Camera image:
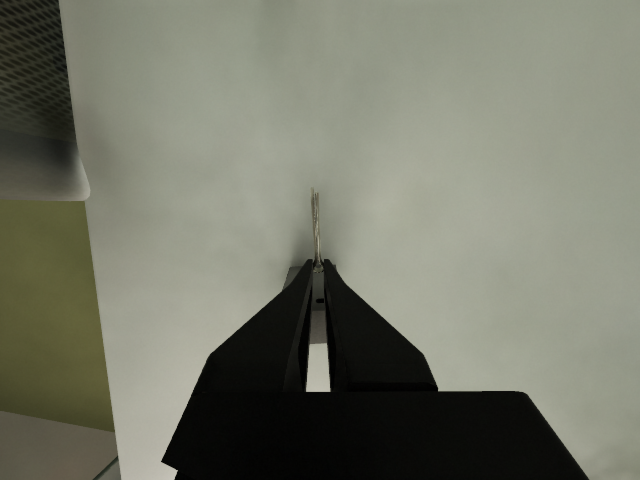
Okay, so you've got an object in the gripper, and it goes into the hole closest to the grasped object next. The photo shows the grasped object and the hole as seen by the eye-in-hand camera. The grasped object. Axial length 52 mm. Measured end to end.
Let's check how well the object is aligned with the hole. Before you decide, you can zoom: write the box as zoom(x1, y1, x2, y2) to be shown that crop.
zoom(250, 200, 360, 310)
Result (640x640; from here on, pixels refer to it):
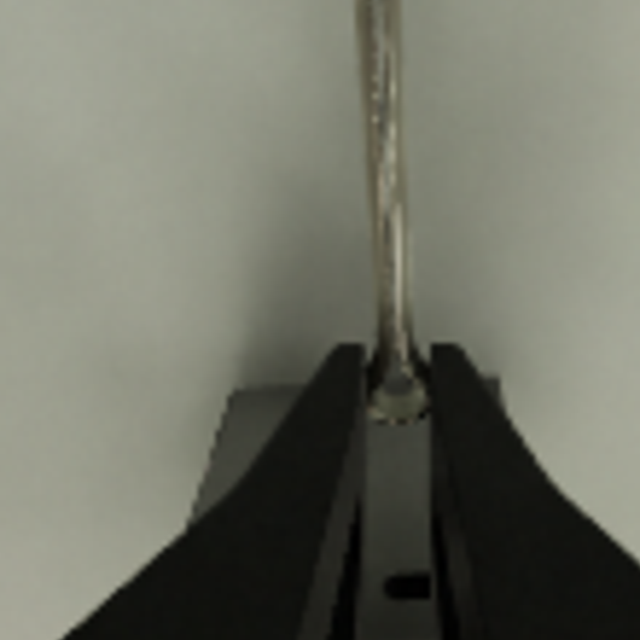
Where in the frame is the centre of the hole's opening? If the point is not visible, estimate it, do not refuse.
(425, 585)
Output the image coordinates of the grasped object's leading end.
(399, 420)
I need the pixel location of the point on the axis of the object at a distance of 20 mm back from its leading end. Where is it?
(391, 262)
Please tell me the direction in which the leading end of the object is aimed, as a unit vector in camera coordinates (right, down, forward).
[0.03, 0.85, 0.53]
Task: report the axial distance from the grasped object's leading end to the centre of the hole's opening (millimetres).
19.4
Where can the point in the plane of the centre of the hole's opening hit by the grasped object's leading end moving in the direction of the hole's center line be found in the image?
(408, 577)
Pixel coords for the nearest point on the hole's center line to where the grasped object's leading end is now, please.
(416, 426)
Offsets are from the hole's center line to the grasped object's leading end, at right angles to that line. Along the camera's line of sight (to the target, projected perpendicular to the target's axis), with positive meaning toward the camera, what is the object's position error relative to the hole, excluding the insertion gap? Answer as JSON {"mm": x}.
{"mm": -1.7}
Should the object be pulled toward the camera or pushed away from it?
pulled
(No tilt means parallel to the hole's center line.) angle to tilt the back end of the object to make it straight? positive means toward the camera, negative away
-14°
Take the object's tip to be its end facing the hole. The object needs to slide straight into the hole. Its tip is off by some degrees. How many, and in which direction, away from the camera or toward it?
14 degrees, away from the camera.
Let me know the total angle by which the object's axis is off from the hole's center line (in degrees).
14
